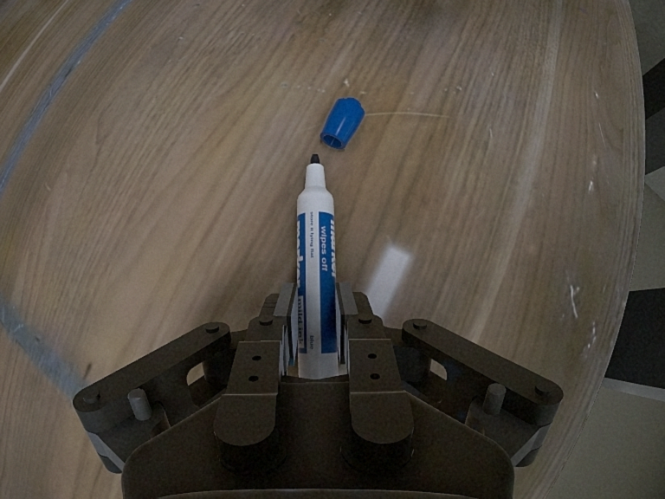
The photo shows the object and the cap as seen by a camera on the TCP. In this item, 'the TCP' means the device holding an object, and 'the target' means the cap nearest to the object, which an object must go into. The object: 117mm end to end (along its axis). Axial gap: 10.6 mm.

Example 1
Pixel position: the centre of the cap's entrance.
(332, 141)
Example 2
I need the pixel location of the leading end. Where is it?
(314, 153)
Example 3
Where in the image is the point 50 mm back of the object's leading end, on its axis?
(314, 245)
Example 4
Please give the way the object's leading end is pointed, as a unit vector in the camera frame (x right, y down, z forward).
[-0.02, -0.97, 0.22]
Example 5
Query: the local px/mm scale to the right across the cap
1.9
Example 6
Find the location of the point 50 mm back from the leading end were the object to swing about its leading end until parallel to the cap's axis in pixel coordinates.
(270, 237)
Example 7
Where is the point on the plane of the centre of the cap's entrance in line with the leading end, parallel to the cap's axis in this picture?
(322, 137)
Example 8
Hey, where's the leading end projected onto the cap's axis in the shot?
(324, 157)
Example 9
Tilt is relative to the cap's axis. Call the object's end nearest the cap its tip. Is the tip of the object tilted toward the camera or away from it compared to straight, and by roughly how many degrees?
Away from the camera, 10.0°
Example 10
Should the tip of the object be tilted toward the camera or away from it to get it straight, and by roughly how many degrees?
Toward the camera, 10.0°
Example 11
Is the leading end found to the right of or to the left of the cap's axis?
left
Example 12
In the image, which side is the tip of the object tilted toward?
Left
